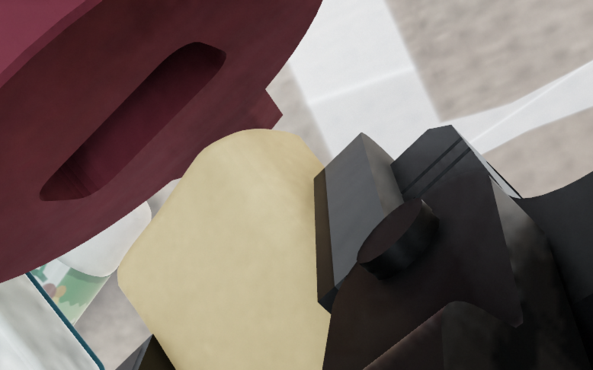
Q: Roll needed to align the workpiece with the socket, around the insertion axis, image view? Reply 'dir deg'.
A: cw 16

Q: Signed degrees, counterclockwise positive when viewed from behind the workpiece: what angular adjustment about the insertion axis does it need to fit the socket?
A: -16

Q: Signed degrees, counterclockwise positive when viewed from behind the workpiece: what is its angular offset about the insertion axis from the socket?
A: +16

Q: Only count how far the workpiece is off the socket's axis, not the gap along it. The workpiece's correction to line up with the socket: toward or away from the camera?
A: Away

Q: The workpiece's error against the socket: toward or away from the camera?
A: Toward

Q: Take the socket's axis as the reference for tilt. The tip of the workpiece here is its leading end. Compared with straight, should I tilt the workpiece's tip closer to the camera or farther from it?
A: Closer to the camera.

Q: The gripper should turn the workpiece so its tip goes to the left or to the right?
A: So the tip goes to the left.

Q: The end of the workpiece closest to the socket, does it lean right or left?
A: It leans right.
